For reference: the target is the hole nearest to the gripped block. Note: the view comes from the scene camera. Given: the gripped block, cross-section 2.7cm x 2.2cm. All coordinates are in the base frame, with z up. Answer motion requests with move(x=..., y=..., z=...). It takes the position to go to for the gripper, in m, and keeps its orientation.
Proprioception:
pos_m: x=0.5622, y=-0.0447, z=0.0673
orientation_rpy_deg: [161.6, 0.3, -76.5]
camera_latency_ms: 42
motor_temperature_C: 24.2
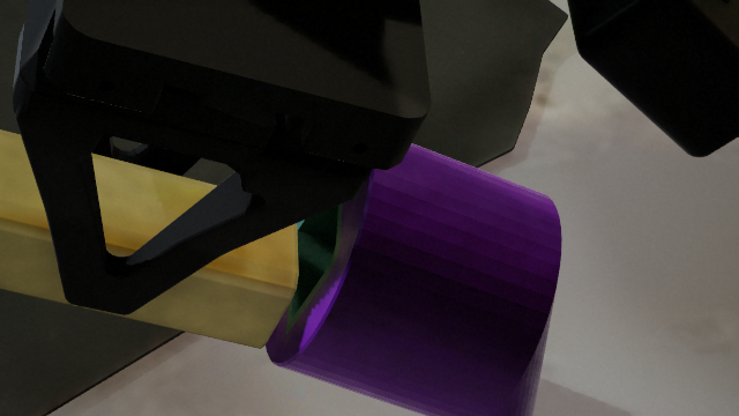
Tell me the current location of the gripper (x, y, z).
x=0.5622, y=-0.0447, z=0.0673
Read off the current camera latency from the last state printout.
42 ms
